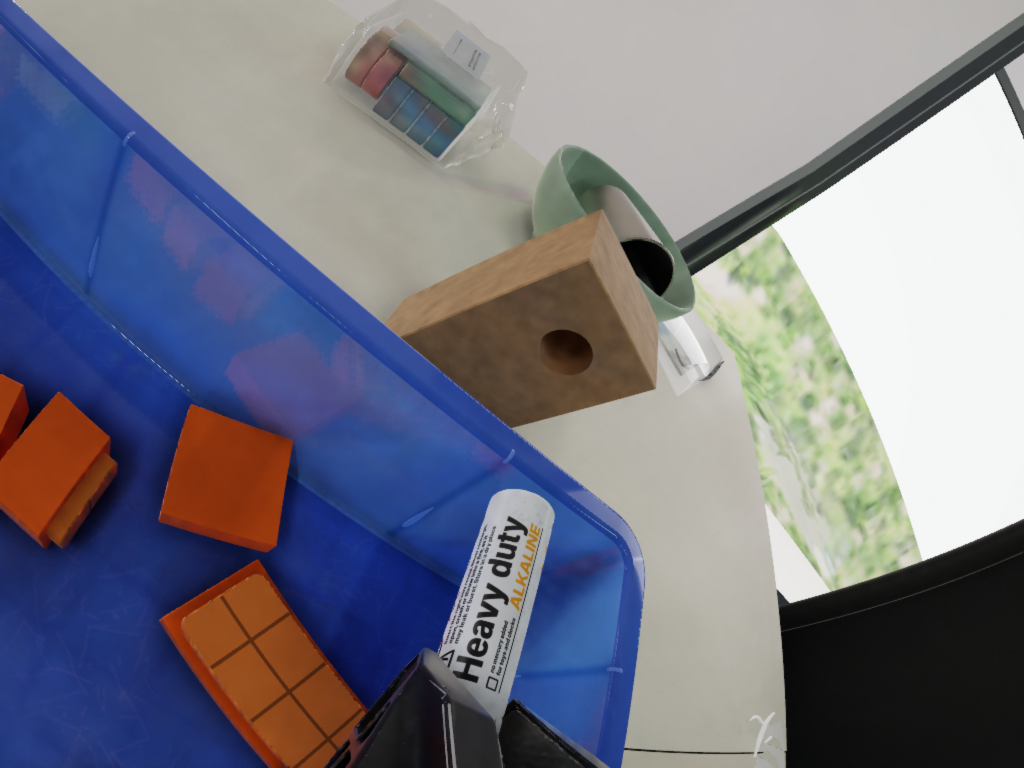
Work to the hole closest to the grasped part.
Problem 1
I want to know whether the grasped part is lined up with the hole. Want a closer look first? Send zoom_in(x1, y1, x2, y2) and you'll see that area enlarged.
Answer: zoom_in(320, 178, 910, 768)
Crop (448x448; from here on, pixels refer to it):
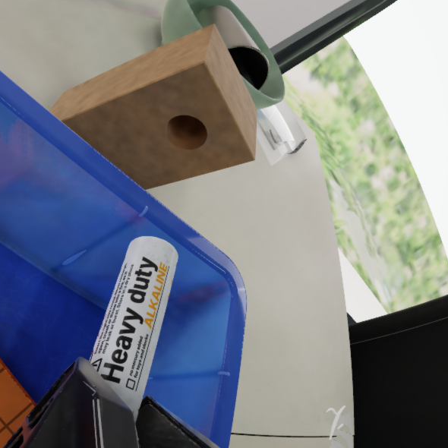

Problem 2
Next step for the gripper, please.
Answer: Move the grasped part 4.7 mm away from the camera. Then guide it straight in.

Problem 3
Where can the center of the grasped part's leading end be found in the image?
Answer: (153, 250)

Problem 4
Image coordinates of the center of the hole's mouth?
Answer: (186, 132)

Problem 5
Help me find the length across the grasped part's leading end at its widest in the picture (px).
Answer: 50

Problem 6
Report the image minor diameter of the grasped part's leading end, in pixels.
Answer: 29

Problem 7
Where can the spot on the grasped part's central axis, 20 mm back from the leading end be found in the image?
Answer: (135, 312)

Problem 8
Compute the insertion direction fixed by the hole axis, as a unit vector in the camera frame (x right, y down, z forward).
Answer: [0.24, -0.63, 0.74]

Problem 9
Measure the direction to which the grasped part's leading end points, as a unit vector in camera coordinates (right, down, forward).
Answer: [0.24, -0.63, 0.74]

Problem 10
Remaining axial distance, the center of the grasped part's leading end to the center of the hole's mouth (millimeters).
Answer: 61.8 mm

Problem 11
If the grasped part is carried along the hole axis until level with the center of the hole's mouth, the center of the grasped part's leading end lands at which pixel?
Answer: (189, 124)

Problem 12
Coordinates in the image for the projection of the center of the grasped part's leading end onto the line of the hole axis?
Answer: (149, 259)
